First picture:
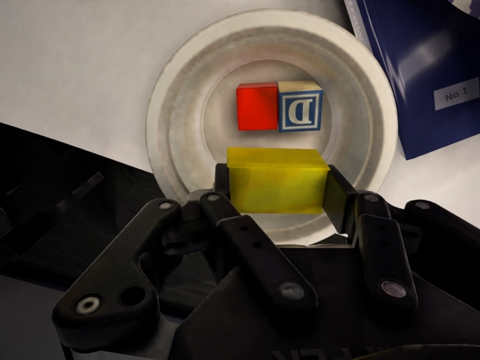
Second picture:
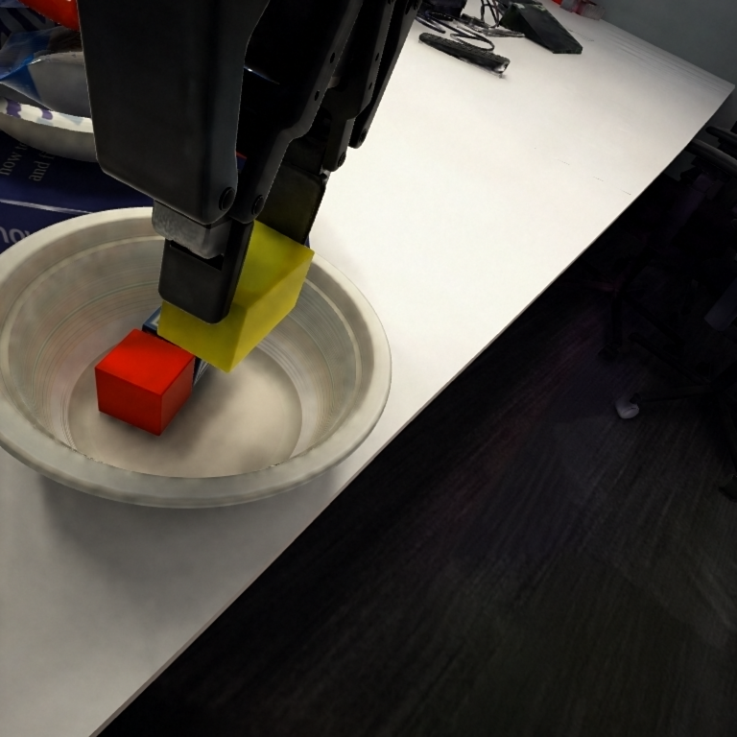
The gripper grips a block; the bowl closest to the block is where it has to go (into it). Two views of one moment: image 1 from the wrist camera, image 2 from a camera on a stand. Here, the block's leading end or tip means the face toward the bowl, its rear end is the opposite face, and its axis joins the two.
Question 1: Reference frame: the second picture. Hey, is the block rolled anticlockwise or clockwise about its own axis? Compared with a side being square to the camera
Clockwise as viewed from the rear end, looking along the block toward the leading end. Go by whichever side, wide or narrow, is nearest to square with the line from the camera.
Clockwise

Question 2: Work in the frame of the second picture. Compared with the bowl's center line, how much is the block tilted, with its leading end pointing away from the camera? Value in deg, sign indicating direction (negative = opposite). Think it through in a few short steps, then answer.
Leading end at (232, 319)
20 mm back along its center line: (244, 277)
If it were straight, that would be at (239, 279)
The difference has a component of 2.5 px further from the camera
At about 1.71 px/mm, that's 2.5 / 1.71 = 1.5 mm
Its rear end leans asin(1.5 / 20) = 4° that way, so its leading end points nearer to the camera
=> -4

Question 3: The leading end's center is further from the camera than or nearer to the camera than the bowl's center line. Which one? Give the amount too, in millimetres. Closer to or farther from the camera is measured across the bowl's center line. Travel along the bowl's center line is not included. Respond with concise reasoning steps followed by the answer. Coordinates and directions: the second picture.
The second picture: leading end at (232, 319), bowl at (203, 321)
The first picture: leading end at (270, 169), bowl at (266, 150)
Let g be the gap along the axis, d the offset away from the second picture's camera, and s the offset to the right in the second picture
s ≈ 10.6 mm
In the second picture it looks 2.1 mm out along the axis: 0.73 g + 0.68 d - 0.02 s = 2.1
In the first picture it looks 1.6 mm across the axis (right is positive): 0.94 d + 0.35 s = 1.6
Solving: g = 5.3 mm, d = -2.2 mm
=> 2.2 mm nearer

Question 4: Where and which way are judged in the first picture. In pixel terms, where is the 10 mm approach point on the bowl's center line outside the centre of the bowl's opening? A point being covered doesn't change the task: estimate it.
(266, 155)

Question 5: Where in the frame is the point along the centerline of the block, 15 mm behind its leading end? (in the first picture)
(273, 180)

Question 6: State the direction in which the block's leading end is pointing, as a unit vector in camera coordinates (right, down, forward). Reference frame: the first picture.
[-0.03, -0.46, 0.89]

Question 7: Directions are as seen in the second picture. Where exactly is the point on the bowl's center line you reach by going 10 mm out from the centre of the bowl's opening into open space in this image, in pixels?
(206, 302)

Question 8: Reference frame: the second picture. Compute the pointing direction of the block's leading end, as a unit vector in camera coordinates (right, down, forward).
[-0.38, 0.70, 0.60]

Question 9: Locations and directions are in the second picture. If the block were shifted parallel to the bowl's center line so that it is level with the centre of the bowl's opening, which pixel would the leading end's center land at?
(231, 329)

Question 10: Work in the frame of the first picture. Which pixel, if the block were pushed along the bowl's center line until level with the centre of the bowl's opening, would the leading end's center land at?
(269, 166)
